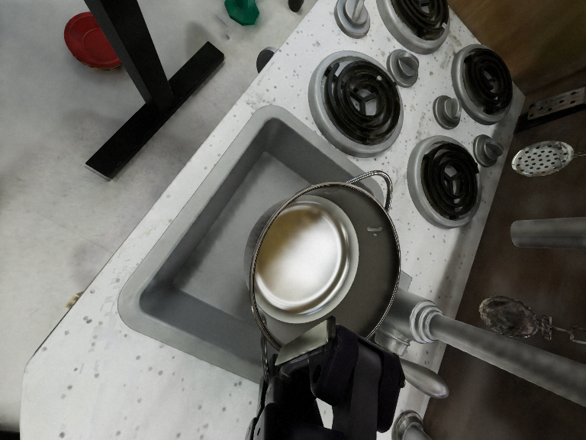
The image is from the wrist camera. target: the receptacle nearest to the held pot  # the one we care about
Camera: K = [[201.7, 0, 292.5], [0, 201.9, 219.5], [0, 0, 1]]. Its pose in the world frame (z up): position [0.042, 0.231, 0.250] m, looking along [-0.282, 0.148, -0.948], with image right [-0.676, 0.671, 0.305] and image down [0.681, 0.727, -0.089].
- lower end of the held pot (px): [301, 255]
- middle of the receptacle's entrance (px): [279, 240]
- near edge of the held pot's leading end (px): [249, 250]
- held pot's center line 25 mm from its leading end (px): [313, 261]
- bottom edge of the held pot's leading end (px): [292, 308]
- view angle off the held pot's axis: 28°
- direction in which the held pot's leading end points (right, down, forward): [-0.40, -0.02, 0.91]
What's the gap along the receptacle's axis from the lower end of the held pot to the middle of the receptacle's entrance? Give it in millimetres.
Unclear when looking along the axis: about 0 to 21 mm. A side view would settle it.
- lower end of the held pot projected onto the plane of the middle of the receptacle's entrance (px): [297, 254]
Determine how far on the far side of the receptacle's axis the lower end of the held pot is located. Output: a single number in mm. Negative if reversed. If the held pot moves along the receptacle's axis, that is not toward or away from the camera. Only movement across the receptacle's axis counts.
21
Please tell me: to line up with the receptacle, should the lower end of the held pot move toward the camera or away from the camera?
toward
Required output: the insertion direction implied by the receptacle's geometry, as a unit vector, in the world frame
[0.00, 0.00, -1.00]
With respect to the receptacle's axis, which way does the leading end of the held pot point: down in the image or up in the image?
up
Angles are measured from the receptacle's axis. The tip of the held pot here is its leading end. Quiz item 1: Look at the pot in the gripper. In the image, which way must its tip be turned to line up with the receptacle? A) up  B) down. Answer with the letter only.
B
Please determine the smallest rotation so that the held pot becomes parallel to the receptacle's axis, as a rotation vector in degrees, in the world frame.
[9, 0, 0]
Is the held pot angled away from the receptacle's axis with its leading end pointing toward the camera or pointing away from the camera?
toward
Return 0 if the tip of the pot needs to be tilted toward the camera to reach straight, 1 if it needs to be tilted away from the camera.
1
